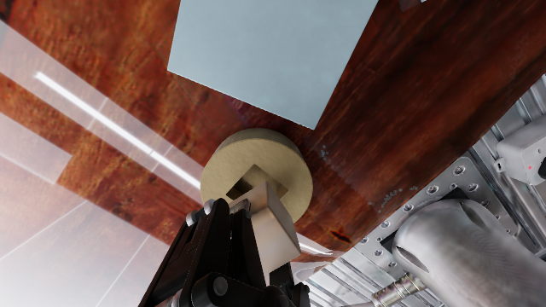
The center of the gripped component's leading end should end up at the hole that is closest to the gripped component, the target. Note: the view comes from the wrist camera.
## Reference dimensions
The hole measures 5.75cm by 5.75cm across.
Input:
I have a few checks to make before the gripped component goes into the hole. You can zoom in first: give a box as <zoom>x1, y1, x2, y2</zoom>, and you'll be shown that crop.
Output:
<zoom>170, 140, 330, 300</zoom>
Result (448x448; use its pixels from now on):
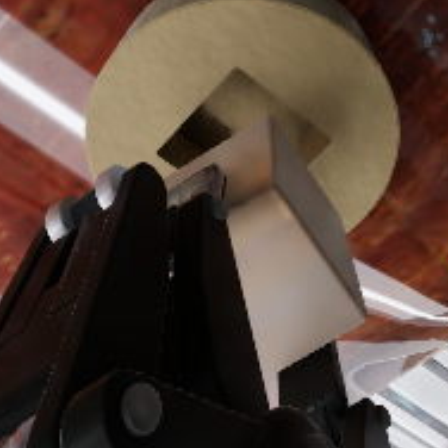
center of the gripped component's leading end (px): (249,201)
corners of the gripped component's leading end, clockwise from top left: (153,183), (270,111), (342,217), (229,284)
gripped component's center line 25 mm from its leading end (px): (248,236)
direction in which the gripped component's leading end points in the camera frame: [-0.06, -0.22, 0.97]
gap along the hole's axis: 26.4 mm
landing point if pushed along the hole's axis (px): (250,163)
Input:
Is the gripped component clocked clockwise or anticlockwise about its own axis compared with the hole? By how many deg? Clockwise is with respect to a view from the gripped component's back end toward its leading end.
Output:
17° clockwise
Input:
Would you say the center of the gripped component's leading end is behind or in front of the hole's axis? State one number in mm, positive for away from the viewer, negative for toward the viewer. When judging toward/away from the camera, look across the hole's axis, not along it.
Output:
+8.8
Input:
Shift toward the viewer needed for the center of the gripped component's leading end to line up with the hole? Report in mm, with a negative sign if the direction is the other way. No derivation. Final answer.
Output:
+8.8
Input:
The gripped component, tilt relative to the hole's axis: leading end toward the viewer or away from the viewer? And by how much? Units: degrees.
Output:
9° away
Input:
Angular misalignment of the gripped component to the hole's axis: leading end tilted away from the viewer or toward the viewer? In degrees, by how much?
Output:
9° away
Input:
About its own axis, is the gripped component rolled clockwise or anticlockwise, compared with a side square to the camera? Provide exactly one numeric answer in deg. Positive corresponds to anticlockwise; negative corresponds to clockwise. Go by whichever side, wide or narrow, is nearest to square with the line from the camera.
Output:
+34
